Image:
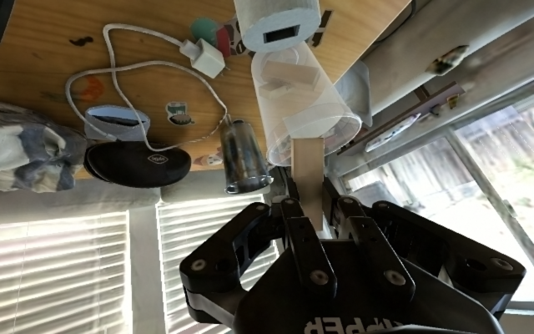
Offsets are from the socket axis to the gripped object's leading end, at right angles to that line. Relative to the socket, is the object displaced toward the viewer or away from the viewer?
Toward the viewer

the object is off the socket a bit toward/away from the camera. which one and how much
toward, 16 mm

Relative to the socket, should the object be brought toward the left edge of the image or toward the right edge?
It should be brought toward the left edge.

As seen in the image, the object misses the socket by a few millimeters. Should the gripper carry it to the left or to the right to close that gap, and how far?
To the left, 5 mm

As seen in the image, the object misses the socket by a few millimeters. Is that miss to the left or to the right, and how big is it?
To the right, 5 mm

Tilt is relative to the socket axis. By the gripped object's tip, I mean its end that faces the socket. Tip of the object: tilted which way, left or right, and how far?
9.6° to the right

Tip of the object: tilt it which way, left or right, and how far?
9.6° to the left

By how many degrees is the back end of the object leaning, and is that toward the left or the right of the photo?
9.6°, toward the left.
